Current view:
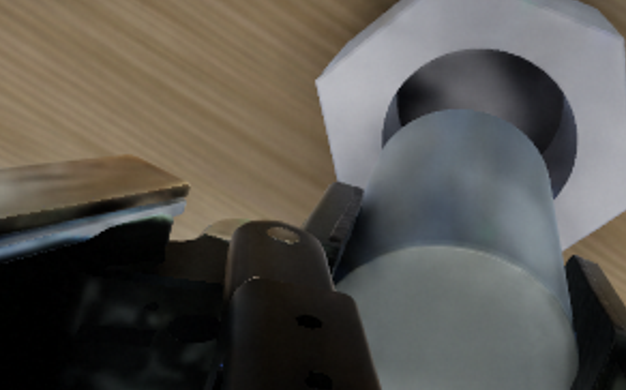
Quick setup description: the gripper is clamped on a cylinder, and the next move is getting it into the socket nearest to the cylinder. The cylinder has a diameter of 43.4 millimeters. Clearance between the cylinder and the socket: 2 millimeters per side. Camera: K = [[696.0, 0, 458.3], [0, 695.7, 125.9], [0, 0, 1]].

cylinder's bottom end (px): x=460, y=192
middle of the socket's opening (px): x=479, y=144
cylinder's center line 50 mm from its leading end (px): x=446, y=318
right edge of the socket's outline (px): x=577, y=148
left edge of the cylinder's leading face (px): x=371, y=188
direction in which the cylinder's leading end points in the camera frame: [0.05, -0.35, 0.93]
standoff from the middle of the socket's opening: 4 mm
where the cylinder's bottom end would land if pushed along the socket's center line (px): x=461, y=185

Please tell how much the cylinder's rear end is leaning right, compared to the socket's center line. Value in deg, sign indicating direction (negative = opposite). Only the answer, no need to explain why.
-1

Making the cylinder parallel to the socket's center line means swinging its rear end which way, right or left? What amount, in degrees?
right, 1°

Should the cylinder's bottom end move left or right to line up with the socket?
right

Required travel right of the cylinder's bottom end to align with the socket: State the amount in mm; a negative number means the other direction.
4

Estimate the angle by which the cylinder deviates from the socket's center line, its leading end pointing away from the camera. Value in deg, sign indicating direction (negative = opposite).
-1

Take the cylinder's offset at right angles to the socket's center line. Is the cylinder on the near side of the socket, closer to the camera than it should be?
No

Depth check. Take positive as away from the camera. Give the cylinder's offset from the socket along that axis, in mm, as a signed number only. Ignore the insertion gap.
+11
